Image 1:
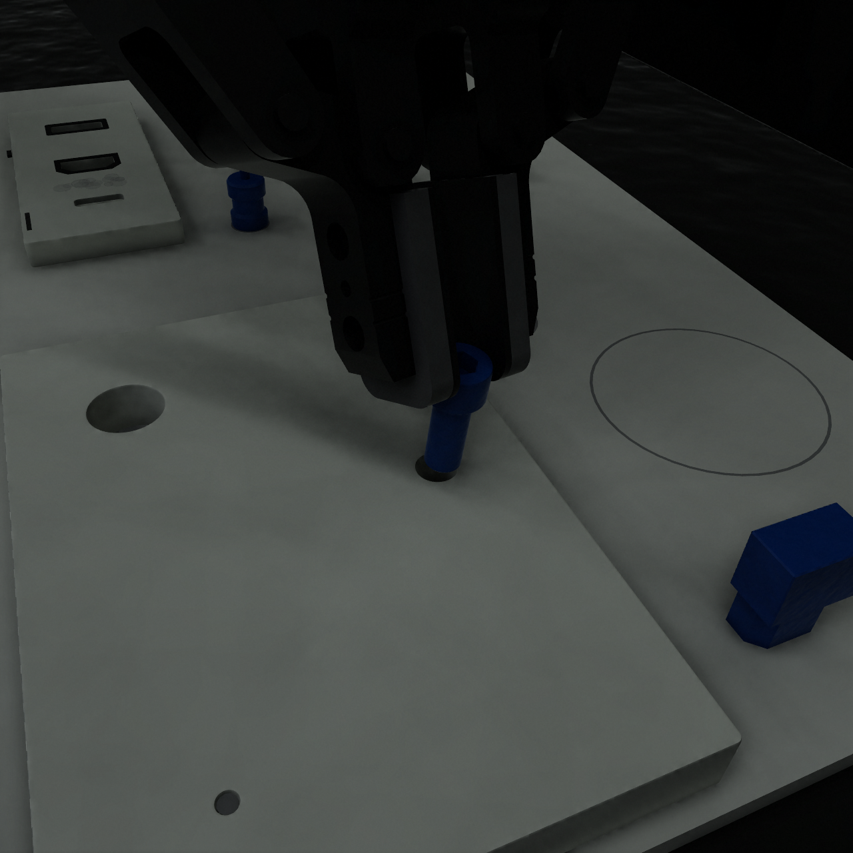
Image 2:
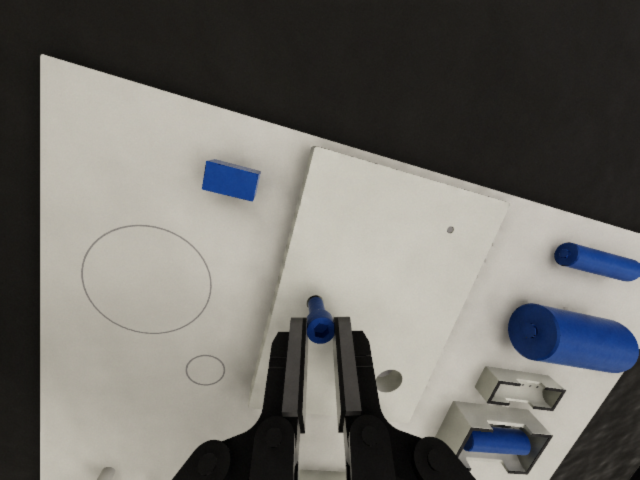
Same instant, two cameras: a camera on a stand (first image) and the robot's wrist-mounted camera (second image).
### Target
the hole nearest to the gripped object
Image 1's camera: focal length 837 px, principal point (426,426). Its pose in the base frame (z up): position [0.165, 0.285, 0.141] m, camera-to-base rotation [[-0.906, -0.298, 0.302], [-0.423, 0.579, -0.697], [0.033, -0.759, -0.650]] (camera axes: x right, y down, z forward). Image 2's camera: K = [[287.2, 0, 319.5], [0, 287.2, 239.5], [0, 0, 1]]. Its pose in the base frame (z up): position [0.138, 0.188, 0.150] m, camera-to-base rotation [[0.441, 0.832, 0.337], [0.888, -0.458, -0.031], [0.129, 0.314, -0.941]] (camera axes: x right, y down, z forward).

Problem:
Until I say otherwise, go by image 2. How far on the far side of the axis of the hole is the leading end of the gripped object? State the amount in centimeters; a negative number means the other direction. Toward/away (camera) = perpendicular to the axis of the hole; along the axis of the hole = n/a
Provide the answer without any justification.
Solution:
-0.2
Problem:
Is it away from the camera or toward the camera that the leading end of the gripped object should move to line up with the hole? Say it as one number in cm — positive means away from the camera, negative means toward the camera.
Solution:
+0.2
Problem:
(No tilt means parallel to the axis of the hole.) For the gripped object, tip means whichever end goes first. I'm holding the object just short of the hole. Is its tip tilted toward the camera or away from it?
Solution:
Away from the camera.
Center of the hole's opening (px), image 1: (436,466)
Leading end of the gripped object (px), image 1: (442,460)
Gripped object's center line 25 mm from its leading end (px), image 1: (459,369)
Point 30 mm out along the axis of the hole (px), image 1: (443,350)
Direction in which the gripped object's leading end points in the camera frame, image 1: [-0.12, 0.71, 0.69]
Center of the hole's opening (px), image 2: (315,303)
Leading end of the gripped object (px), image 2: (315,303)
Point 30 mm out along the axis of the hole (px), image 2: (323,340)
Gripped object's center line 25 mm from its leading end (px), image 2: (320,328)
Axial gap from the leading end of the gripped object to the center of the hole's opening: 0.3 cm
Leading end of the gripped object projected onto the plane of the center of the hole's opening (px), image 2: (314,300)
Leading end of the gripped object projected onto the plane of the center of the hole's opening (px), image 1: (441,470)
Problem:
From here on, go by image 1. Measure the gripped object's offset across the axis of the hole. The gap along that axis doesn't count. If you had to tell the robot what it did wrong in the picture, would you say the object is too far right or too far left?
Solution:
I'd say it's too far right.
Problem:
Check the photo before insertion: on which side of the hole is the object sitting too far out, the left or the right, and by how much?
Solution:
The right, 1 mm
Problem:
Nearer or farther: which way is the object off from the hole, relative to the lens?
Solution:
Nearer
